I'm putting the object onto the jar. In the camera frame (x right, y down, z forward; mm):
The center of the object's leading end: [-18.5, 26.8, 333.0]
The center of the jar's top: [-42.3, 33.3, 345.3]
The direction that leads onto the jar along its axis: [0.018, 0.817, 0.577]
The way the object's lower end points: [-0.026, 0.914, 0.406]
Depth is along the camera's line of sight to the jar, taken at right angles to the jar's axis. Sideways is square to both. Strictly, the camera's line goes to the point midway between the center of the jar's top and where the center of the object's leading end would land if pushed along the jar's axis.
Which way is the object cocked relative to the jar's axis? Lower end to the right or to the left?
Left
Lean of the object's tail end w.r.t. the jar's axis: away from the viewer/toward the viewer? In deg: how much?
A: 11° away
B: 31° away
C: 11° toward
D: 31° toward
A
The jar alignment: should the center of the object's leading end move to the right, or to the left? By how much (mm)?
Left, 23.0 mm
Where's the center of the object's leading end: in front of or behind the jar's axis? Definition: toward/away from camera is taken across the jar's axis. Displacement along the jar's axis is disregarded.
In front
